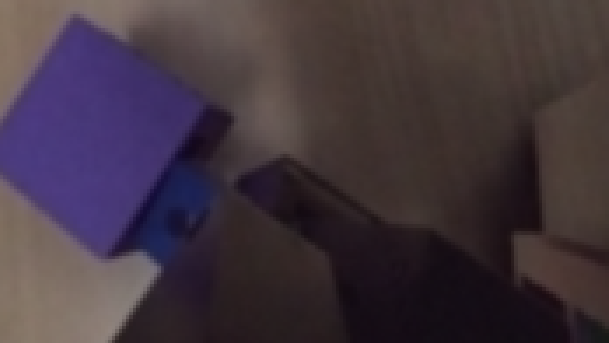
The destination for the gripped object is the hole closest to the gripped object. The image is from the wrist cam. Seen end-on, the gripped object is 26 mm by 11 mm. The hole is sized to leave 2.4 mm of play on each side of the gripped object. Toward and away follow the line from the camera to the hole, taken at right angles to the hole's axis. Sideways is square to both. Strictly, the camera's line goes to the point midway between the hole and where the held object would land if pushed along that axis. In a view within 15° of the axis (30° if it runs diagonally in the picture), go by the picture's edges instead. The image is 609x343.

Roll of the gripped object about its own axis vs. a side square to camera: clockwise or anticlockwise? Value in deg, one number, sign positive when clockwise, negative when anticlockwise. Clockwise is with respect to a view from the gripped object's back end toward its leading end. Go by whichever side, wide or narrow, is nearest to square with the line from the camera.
-26
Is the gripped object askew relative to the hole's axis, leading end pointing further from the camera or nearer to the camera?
further
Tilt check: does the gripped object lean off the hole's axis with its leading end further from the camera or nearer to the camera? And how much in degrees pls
14 degrees further
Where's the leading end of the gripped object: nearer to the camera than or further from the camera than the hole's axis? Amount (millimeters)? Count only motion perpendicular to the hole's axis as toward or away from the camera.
Hard to tell from this view: somewhere between 5.0 mm nearer and 12.0 mm further. A closer look or another angle would help.
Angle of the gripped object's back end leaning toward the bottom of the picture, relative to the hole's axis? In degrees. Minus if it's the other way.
3
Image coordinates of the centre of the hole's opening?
(169, 184)
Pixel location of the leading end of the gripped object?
(167, 199)
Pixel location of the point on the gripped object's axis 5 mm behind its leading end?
(179, 211)
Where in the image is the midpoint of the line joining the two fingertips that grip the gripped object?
(240, 273)
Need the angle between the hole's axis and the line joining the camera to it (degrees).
76
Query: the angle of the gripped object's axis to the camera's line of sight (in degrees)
63
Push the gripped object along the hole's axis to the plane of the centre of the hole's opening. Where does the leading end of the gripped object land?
(161, 195)
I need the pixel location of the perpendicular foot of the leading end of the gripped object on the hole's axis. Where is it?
(175, 188)
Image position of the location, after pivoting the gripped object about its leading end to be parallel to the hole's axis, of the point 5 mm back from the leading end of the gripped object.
(181, 211)
